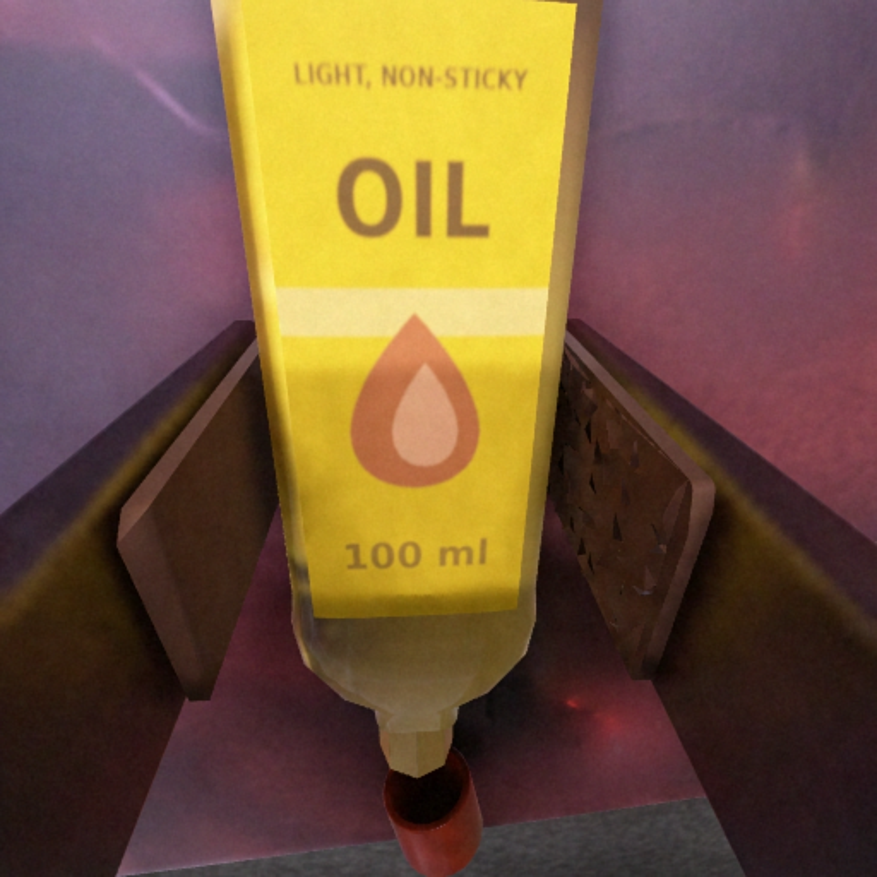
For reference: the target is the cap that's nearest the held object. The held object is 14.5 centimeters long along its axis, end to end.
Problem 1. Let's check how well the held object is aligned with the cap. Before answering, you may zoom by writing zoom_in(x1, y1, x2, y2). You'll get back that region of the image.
zoom_in(220, 507, 590, 877)
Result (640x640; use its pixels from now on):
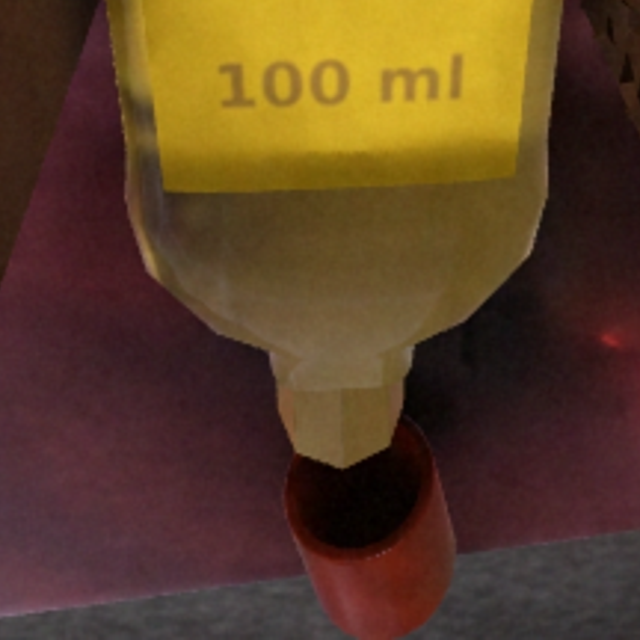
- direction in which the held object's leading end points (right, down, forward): [-0.01, 0.91, 0.42]
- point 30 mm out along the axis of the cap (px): (305, 319)
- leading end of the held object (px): (341, 405)
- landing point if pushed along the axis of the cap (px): (360, 463)
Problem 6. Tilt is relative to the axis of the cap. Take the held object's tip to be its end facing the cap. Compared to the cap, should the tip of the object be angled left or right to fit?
Right.
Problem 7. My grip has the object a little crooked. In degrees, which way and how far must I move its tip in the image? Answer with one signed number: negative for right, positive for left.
-11.1°
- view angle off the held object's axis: 34.7°
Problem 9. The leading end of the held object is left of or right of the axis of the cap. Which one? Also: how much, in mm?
0.8 mm right
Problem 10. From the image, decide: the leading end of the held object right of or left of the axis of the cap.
right
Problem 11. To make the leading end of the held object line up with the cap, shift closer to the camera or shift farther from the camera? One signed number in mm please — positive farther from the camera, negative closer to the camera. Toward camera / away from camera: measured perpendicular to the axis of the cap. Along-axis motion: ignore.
-1.3
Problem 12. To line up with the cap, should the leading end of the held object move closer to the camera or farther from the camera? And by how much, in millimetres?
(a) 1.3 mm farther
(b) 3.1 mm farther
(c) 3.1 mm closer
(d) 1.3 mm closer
d
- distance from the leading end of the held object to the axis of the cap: 1.6 mm
